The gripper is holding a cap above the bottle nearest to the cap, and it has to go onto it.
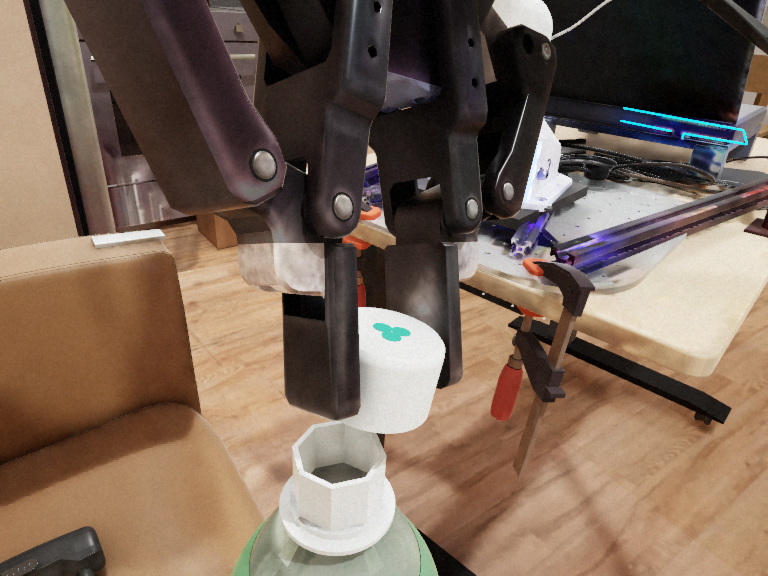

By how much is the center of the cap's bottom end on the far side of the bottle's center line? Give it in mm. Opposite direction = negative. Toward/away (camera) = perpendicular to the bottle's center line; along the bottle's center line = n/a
+4.4
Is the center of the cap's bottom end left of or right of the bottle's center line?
Right
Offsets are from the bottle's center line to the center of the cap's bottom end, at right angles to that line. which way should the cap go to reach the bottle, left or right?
left
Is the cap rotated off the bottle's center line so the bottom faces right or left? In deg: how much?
Left, 9.6°
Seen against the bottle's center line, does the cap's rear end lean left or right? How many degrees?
Right, 9.6°
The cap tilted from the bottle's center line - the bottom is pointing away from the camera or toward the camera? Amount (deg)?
Toward, 7.8°
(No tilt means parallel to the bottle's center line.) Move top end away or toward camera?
toward
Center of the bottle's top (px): (339, 450)
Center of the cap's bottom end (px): (371, 397)
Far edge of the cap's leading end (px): (370, 368)
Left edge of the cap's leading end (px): (313, 387)
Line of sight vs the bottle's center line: 44.8°
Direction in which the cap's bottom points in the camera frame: [-0.21, 0.92, 0.34]
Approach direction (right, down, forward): [-0.05, 0.88, 0.47]
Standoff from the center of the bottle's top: 14.4 mm
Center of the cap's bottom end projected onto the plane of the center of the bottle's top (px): (369, 439)
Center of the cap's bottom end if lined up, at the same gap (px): (340, 408)
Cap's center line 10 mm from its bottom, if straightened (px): (373, 365)
